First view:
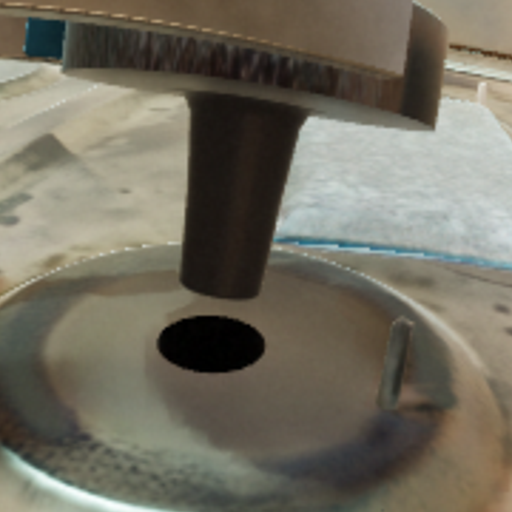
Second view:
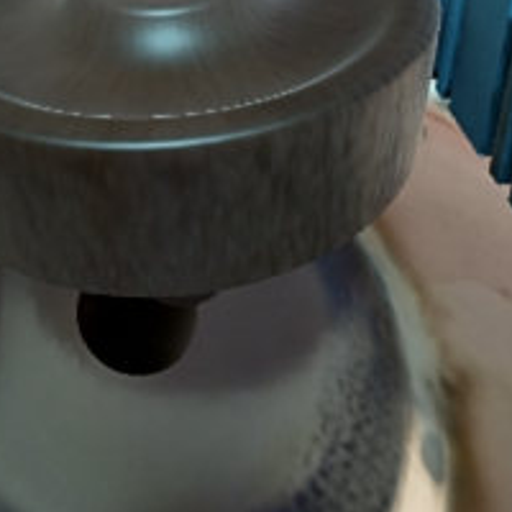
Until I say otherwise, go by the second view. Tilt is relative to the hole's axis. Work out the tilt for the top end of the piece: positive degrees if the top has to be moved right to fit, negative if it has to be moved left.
+17°
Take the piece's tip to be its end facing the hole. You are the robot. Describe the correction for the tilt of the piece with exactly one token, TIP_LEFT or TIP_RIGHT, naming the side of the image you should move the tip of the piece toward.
TIP_LEFT
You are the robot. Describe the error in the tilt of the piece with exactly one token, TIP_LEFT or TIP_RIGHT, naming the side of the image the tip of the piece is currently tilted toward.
TIP_RIGHT
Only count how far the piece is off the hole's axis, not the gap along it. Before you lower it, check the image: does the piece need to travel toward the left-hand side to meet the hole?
Yes
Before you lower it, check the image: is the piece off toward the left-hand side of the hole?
No
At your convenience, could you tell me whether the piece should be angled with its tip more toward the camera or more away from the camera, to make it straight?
Away
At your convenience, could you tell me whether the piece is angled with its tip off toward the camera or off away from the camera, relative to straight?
Toward
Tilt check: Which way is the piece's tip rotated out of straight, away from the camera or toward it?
The tip is rotated 6° toward the camera.
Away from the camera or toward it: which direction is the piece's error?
Away from the camera.
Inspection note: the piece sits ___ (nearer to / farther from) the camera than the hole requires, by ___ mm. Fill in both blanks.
Farther from, 1.9 mm
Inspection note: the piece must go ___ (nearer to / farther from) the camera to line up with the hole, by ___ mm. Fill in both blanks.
Nearer to, 1.9 mm
